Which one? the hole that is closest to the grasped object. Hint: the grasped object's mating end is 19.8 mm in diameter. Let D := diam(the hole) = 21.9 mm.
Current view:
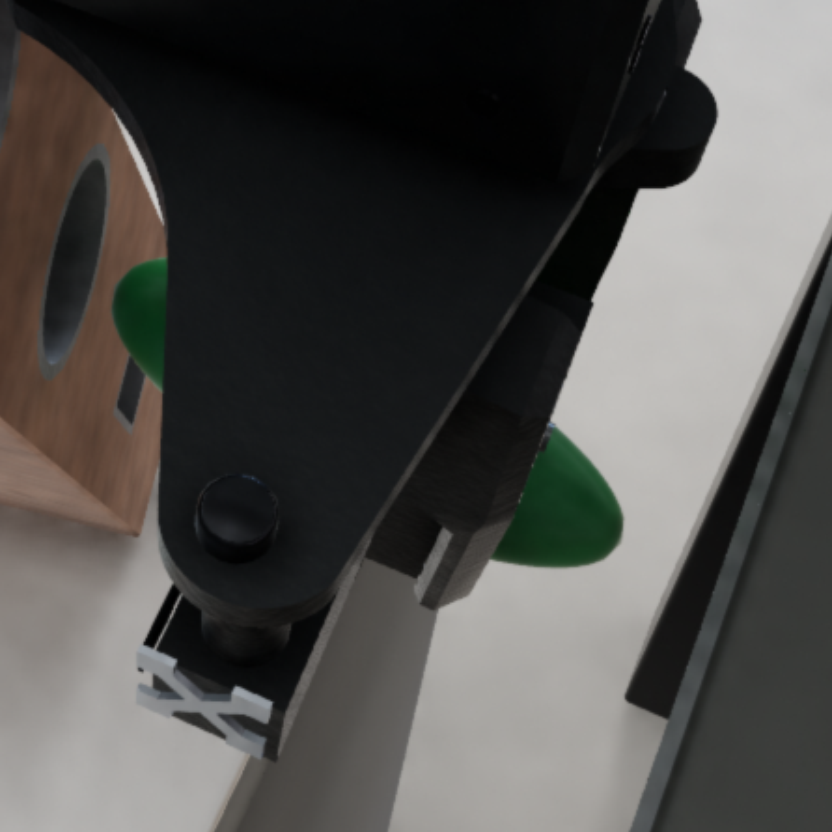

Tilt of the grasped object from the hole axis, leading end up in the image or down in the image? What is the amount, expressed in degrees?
14° up
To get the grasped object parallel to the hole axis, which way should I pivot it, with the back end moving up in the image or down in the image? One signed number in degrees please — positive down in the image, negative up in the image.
-14
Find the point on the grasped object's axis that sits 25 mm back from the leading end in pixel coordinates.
x=329, y=394
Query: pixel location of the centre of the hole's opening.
x=75, y=261
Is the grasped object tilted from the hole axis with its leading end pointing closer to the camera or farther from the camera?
Closer
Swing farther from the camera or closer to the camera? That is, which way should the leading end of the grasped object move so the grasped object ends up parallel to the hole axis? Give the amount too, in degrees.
4° farther
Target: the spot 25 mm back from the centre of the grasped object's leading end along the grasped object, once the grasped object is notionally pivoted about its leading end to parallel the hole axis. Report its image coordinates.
x=348, y=337
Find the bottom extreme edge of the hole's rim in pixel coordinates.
x=52, y=364
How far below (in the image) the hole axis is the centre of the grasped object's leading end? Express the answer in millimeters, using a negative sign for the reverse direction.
1.5
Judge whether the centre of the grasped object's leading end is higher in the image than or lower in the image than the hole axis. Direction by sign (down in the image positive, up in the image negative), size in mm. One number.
1.5
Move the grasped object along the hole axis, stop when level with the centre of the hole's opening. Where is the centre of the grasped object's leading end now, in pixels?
x=74, y=275
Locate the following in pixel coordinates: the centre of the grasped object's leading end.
x=114, y=284
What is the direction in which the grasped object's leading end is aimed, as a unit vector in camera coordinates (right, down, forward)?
[-0.89, -0.45, 0.10]
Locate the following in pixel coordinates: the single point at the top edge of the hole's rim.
x=99, y=159
